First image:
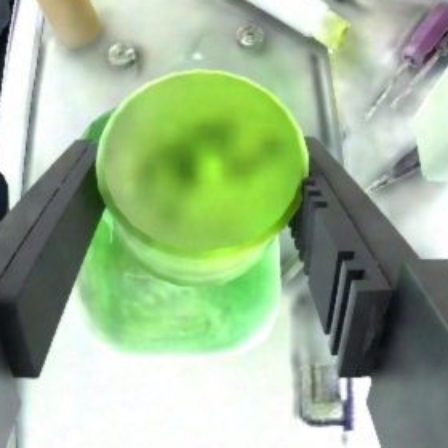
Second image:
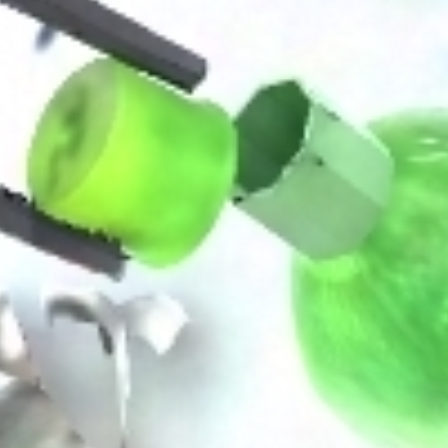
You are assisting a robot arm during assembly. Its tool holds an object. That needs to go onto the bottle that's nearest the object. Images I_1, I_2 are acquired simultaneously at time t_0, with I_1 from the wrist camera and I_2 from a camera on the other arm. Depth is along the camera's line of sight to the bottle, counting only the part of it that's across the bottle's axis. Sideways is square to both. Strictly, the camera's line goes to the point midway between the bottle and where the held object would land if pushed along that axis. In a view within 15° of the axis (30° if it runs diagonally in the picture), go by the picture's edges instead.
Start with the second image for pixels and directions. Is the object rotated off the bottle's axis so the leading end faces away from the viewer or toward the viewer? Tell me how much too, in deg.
0°

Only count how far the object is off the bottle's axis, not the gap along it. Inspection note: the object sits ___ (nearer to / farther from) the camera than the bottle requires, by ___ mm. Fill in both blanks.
Farther from, 11 mm

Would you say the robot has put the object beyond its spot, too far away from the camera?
Yes

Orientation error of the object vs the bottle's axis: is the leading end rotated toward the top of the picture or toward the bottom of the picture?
Up

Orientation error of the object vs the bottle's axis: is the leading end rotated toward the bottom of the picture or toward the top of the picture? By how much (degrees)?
Up, 4°
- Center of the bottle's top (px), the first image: (130, 154)
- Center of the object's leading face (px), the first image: (195, 204)
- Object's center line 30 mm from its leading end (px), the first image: (192, 151)
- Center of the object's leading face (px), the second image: (183, 186)
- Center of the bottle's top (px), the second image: (264, 137)
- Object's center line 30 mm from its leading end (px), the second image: (88, 131)
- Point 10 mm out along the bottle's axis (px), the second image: (236, 116)
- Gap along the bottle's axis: 4 mm
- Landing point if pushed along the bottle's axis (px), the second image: (194, 194)
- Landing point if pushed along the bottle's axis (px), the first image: (197, 209)

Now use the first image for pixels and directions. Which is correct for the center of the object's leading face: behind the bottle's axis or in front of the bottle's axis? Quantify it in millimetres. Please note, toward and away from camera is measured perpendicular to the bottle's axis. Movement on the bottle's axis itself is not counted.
In front, 20 mm

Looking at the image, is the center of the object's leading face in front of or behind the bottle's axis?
In front
